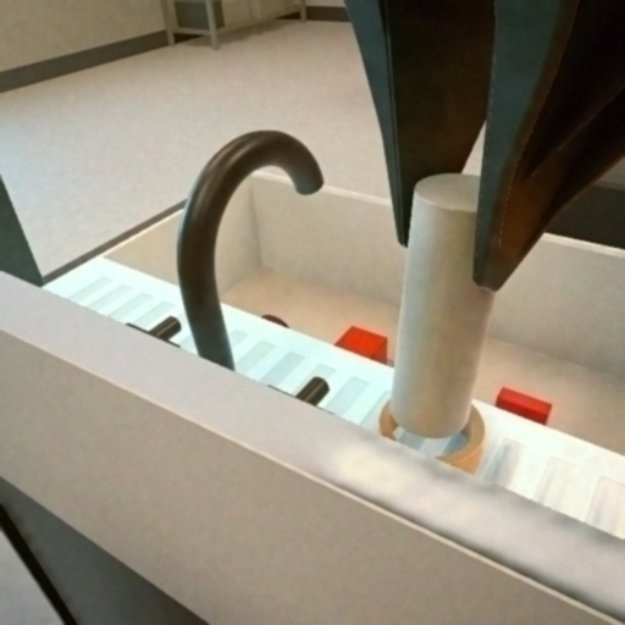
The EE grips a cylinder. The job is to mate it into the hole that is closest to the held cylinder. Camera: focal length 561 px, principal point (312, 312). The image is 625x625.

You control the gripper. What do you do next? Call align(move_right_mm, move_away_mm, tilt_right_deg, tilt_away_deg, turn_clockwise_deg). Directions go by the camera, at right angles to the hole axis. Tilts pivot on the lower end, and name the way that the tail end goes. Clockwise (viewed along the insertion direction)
align(1.4, 1.1, -3, -3, 0)
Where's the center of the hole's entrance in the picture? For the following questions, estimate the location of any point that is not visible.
(431, 422)
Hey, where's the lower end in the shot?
(428, 410)
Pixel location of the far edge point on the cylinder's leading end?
(430, 385)
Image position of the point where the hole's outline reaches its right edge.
(474, 428)
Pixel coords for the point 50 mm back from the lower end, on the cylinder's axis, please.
(446, 300)
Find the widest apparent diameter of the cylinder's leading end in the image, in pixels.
79 px
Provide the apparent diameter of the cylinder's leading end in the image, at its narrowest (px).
53 px
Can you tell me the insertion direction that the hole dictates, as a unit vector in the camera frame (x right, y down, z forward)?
[0.06, 0.81, 0.59]
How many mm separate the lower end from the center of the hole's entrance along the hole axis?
7 mm
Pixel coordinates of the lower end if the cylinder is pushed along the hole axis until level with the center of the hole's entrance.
(427, 424)
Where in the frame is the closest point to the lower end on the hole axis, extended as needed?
(432, 409)
